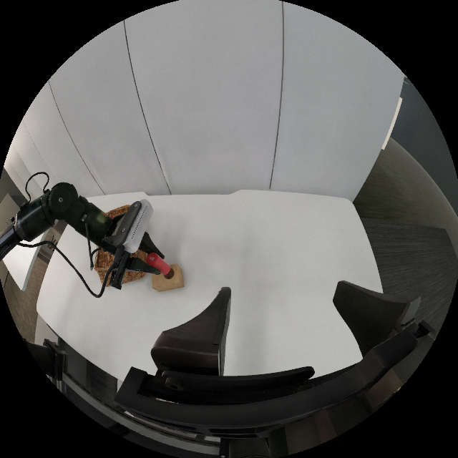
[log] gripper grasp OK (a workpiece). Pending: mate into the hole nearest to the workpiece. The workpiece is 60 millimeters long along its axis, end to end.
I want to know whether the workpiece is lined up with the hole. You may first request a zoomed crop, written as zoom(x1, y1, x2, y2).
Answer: zoom(110, 220, 210, 320)
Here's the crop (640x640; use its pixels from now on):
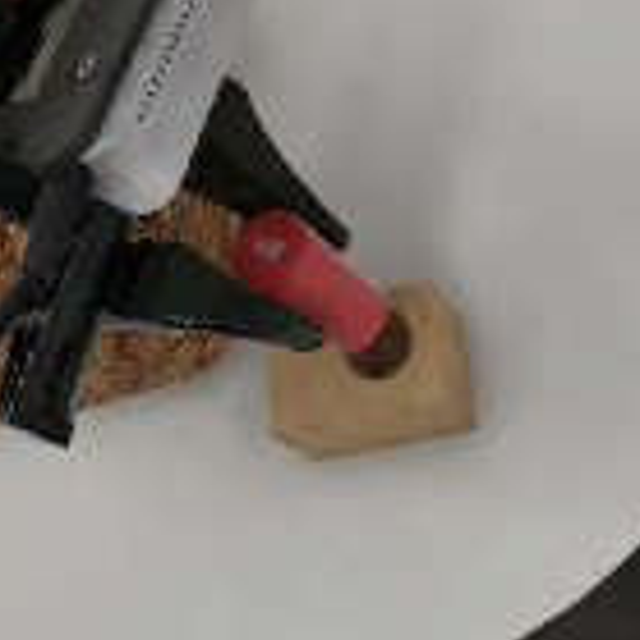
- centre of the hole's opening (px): (377, 343)
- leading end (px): (352, 316)
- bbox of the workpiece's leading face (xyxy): [318, 279, 387, 353]
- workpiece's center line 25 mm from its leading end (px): (319, 289)
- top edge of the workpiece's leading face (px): (359, 279)
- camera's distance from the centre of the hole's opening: 41.8 cm
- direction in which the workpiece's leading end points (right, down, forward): [0.13, 0.57, 0.81]
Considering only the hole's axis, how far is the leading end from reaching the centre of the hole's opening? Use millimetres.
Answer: Unclear from this far: roughly 19 to 62 mm. A closer look would settle it.
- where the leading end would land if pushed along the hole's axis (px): (388, 350)
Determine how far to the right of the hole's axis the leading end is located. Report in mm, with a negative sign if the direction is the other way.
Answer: +5
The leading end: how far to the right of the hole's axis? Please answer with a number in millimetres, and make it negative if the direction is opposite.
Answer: +5
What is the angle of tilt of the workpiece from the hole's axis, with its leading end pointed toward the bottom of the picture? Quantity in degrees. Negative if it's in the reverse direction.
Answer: 0
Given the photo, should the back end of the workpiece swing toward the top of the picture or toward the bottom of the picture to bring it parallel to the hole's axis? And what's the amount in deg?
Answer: 0°
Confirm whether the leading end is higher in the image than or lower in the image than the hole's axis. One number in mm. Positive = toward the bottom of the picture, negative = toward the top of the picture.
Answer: +3
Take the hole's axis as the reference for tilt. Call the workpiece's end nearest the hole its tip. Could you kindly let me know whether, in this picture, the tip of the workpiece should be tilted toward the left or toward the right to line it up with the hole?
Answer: The tip should be tilted toward the left.
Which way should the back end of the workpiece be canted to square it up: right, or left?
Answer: It should be canted right.
